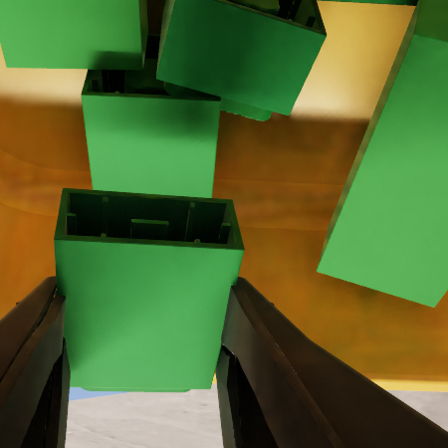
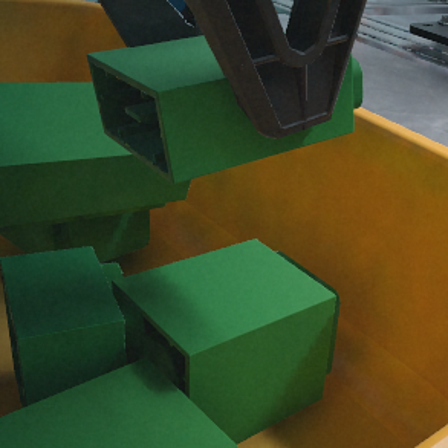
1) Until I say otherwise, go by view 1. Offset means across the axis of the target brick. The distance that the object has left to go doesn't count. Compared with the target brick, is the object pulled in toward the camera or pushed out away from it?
Pulled in

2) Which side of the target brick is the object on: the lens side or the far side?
the lens side

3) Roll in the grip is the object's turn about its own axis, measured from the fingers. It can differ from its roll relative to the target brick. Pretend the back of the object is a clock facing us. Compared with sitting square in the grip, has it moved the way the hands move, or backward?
It has moved the way the hands move, 2°.

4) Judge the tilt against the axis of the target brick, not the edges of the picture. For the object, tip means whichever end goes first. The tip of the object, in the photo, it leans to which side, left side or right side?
left

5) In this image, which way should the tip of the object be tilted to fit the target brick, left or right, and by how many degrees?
Right, 4 degrees

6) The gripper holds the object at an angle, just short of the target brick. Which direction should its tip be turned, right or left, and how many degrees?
Right, 4 degrees

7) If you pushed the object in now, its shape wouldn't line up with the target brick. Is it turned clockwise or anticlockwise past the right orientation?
It's turned clockwise past it.

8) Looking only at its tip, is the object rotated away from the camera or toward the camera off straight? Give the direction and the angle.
Away from the camera, 8°

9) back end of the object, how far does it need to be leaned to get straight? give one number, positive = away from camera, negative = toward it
+8°
